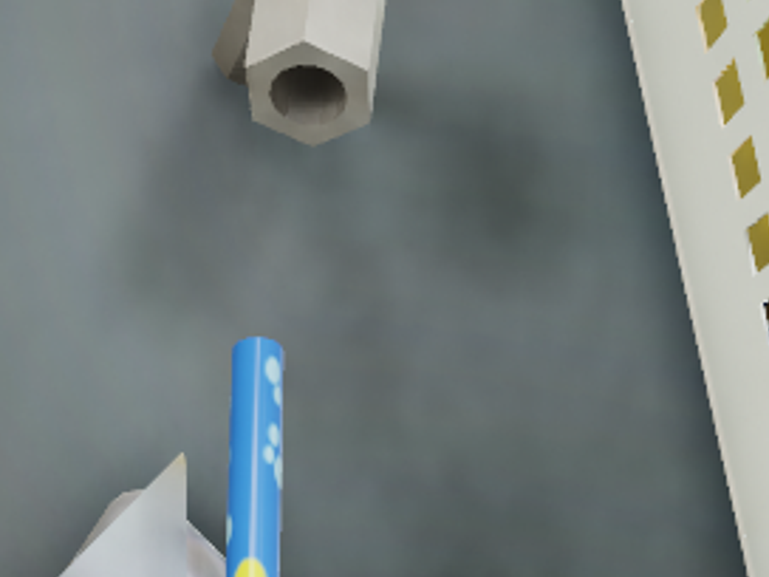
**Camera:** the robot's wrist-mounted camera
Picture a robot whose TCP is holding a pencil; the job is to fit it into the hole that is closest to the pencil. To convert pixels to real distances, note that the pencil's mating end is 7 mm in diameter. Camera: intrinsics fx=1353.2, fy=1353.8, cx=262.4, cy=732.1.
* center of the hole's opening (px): (308, 96)
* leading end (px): (257, 350)
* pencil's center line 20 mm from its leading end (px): (254, 484)
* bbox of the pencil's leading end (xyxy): [232, 336, 282, 364]
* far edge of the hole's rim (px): (304, 125)
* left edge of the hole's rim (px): (269, 89)
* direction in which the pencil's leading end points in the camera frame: [0.02, -0.96, 0.29]
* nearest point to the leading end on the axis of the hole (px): (277, 313)
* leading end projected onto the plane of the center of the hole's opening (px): (288, 140)

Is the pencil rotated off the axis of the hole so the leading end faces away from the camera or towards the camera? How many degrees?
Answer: 1° towards

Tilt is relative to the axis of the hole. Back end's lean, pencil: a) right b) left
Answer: a

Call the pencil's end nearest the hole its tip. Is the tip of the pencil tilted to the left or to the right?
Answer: The tip is tilted to the left.

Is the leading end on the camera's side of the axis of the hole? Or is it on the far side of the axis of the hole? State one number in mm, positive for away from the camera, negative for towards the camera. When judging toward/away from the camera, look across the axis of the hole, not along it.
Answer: 9
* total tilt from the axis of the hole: 6°
